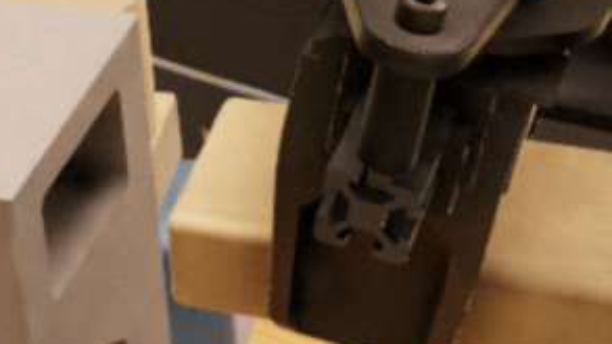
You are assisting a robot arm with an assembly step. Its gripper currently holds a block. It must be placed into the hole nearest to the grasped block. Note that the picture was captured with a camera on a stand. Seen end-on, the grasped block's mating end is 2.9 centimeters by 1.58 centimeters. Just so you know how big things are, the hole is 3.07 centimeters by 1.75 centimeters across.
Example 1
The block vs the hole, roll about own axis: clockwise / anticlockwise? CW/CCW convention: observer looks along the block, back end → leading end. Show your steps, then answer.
Across its leading end, its midline runs from (195, 153) to (200, 240)
Matched to the hole, that would run from (196, 150) to (198, 243)
So it's rolled about 5° anticlockwise
Answer: Anticlockwise
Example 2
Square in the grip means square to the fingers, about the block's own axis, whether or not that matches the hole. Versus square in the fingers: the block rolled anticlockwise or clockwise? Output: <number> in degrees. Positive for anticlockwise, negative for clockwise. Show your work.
Across its leading end, its midline runs from (195, 153) to (200, 240)
Square in the fingers, that would run from (197, 150) to (198, 243)
So it's rolled about 6° anticlockwise
Answer: 6
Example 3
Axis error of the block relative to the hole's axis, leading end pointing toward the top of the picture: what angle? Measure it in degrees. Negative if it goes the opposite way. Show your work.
Leading end at (197, 197)
50 mm back along its center line: (561, 257)
If it were straight, that would be at (560, 243)
The difference has a component of 13.6 px toward the bottom of the picture
At about 7.62 px/mm, that's 13.6 / 7.62 = 1.8 mm
Its back end leans asin(1.8 / 50) = 2° that way, so its leading end points toward the top of the picture
Answer: 2
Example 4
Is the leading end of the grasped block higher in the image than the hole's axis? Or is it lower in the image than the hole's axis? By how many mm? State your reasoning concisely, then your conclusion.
Leading end at (197, 197), hole at (87, 192)
Gap along the axis ≈ 16.8 mm
Pushed straight in, it lands at (84, 183)
Its miss has a component of 9.0 px toward the top of the picture
Scale that way ≈ 7.1 px/mm
Offset = 9.0 / 7.1 = 1.3 mm
Answer: Higher, 1.3 mm
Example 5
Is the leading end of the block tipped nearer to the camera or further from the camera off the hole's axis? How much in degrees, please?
Nearer, 3°
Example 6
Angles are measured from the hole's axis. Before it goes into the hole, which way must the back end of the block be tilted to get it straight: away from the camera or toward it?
The back end must be tilted 3° toward the camera.
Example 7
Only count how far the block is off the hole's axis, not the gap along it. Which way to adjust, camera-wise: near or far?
Far.
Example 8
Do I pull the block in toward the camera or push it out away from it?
Push it out away from the camera, 1.5 mm.
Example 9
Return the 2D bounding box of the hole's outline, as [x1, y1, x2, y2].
[40, 84, 129, 305]
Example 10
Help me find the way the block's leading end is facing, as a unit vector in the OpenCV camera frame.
[-0.94, -0.15, 0.30]
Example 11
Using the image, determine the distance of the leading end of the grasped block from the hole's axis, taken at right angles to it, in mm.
2.0 mm
